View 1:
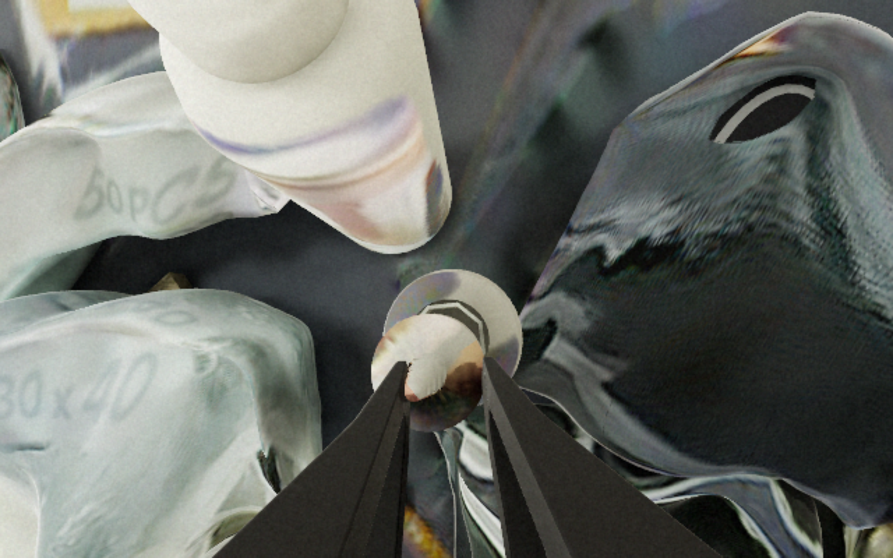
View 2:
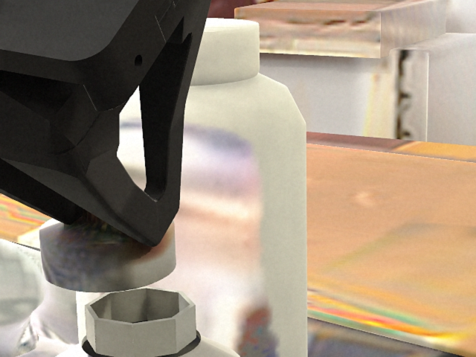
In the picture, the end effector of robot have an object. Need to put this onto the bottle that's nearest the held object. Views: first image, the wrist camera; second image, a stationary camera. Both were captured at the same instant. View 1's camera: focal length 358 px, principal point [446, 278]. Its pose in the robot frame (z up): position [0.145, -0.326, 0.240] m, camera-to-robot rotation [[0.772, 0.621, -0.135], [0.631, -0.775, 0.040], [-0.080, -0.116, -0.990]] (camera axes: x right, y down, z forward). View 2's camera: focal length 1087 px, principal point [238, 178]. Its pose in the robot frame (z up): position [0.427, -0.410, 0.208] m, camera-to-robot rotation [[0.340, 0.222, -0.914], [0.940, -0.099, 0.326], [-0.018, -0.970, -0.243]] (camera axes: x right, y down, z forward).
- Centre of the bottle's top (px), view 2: [139, 304]
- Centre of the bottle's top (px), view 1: [446, 341]
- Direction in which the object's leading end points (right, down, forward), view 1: [0.07, 0.09, 0.99]
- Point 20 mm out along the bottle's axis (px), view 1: [441, 344]
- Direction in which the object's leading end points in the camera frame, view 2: [0.03, 0.96, 0.27]
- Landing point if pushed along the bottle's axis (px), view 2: [111, 311]
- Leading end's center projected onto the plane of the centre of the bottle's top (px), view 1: [436, 362]
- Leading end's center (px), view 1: [432, 366]
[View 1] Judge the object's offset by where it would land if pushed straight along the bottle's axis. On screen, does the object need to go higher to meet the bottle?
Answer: Yes
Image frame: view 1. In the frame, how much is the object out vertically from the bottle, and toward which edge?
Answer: 8.0 mm, toward the bottom edge
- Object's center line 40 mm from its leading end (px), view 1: [414, 391]
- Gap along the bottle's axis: 12.3 mm
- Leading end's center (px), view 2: [109, 269]
